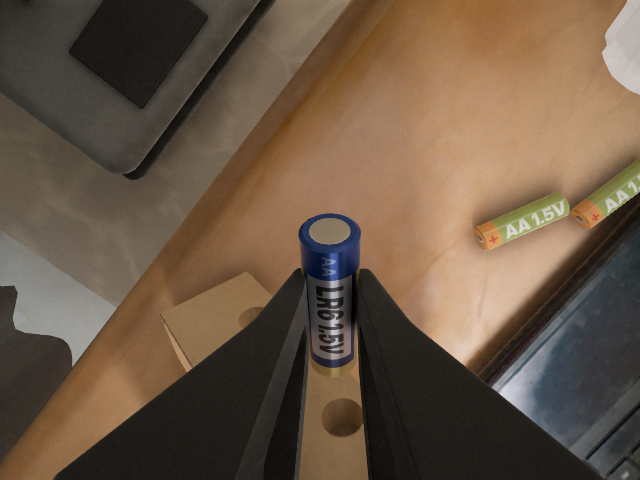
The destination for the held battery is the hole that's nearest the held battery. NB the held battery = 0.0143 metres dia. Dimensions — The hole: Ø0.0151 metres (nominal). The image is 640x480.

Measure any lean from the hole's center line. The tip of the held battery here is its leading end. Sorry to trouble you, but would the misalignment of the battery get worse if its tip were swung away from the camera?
Yes

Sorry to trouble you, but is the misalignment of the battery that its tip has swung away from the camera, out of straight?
Yes

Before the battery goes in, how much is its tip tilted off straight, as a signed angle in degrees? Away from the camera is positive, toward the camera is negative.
+7.1°

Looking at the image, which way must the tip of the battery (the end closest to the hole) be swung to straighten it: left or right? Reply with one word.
right

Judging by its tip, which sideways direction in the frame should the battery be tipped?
Right

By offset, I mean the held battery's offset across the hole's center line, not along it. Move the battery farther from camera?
Yes

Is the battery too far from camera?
No
